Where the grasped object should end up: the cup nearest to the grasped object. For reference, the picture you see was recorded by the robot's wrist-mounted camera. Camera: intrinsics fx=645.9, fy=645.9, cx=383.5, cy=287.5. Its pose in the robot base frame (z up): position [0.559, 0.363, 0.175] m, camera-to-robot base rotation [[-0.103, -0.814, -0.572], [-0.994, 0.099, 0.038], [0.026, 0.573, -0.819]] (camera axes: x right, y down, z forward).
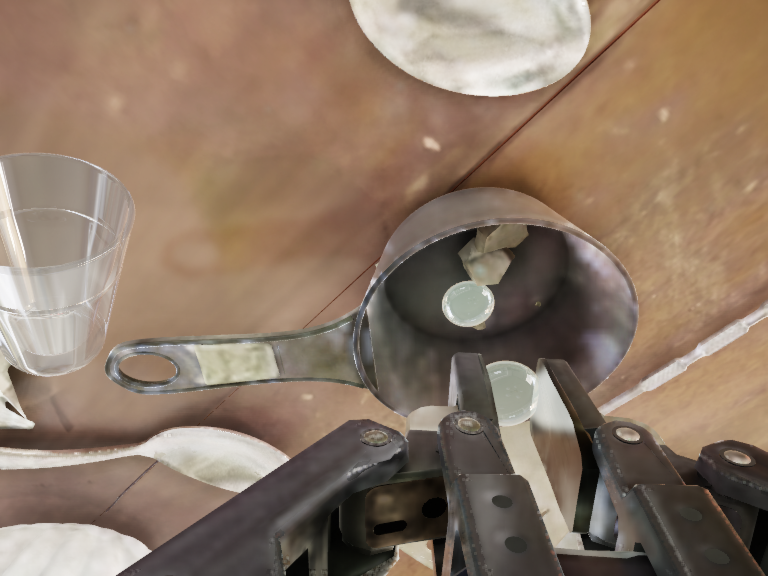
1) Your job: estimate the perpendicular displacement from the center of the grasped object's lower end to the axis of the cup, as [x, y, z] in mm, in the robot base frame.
[-9.9, -3.2, 0.0]
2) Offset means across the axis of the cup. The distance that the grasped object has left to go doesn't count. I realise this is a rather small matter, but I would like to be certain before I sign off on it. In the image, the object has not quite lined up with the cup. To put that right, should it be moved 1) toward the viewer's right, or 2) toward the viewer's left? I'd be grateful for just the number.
1
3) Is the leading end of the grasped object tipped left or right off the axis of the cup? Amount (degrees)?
1.3 deg right
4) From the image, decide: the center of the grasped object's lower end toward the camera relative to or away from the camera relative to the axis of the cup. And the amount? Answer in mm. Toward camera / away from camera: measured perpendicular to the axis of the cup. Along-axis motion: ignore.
10.3 mm toward
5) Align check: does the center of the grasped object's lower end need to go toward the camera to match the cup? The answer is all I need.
No
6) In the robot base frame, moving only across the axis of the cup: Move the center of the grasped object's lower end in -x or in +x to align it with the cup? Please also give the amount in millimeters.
9.9 mm -x
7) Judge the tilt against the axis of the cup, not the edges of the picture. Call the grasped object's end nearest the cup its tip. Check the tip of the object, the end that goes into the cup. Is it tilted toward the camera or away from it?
Away from it
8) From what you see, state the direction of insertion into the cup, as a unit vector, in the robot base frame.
[0.00, 0.00, -1.00]
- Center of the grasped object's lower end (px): (503, 386)
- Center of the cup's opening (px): (495, 339)
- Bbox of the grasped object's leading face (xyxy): [469, 357, 537, 413]
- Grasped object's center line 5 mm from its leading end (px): (505, 397)
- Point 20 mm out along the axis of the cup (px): (507, 383)
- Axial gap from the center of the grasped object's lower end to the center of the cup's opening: 30.8 mm
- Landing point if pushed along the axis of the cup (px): (485, 315)
